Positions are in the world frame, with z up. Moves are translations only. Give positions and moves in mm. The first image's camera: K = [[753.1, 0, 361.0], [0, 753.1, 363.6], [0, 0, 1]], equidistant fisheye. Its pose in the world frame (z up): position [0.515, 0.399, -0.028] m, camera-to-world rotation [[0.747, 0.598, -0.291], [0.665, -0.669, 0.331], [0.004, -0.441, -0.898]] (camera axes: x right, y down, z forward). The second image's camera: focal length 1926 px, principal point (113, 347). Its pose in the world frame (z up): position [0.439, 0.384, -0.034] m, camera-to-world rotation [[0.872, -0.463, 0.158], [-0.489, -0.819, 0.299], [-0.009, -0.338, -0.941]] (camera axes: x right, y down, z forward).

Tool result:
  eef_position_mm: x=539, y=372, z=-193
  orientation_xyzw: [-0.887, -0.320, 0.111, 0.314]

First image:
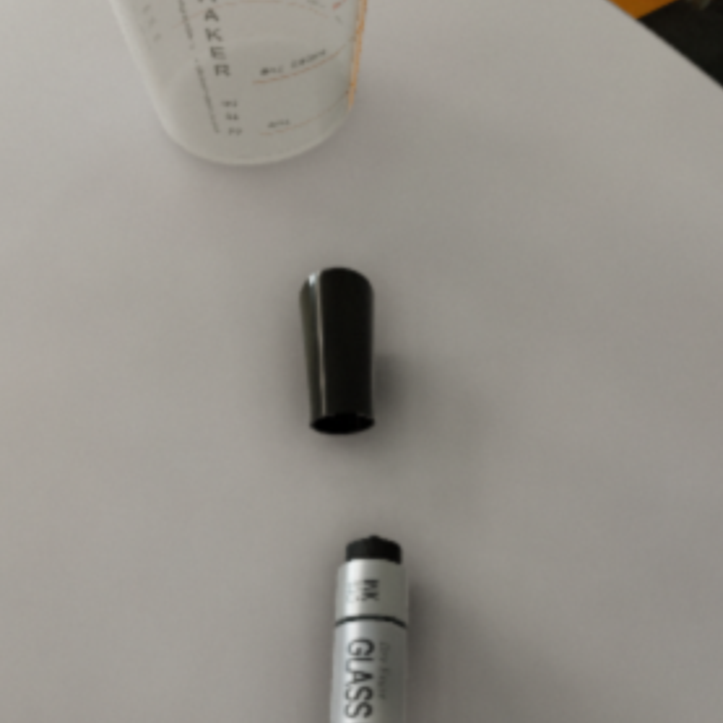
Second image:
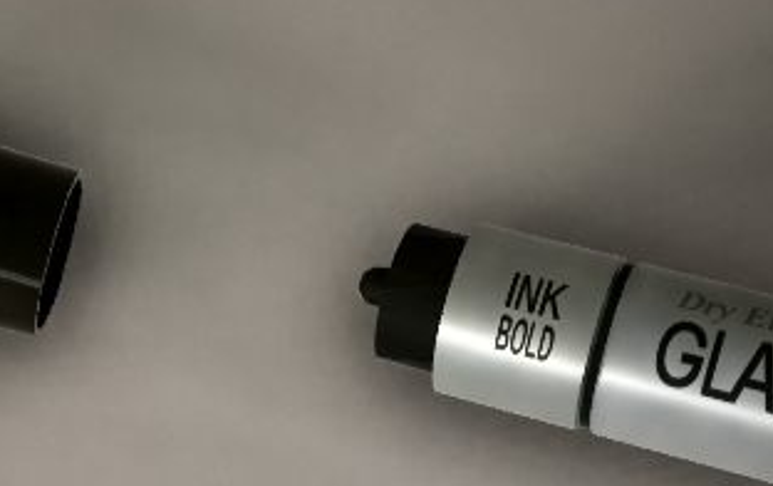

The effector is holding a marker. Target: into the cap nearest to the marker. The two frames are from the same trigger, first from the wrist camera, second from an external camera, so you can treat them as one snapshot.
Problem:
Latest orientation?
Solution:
[-0.887, -0.320, 0.111, 0.314]
